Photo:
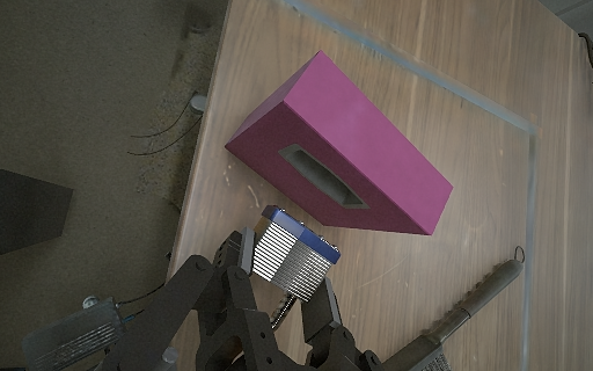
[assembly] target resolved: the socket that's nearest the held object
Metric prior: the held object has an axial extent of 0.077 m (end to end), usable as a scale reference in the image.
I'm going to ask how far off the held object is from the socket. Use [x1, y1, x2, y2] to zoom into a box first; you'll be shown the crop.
[170, 100, 430, 360]
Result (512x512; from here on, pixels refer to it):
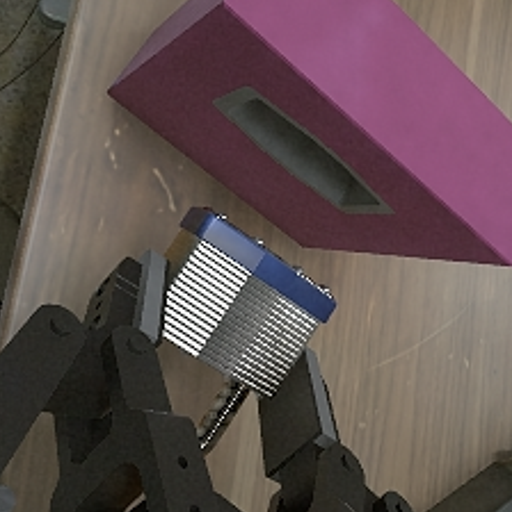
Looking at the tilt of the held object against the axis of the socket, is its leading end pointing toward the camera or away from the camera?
Toward
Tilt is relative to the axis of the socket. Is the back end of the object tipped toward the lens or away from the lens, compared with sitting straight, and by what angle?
Away from the lens, 9°
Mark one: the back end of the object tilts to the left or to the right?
left
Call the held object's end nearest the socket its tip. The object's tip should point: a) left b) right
a
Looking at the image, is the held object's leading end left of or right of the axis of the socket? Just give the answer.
Right
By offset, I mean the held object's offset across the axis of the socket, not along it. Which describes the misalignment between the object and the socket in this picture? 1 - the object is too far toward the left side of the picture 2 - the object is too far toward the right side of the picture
2
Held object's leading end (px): (269,247)
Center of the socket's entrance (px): (302,157)
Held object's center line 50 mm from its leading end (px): (177,387)
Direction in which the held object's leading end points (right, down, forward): [0.55, -0.82, 0.16]
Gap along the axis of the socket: 31.7 mm
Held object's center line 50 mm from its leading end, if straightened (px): (181,393)
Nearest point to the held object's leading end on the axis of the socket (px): (253,237)
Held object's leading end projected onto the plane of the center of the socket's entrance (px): (318,166)
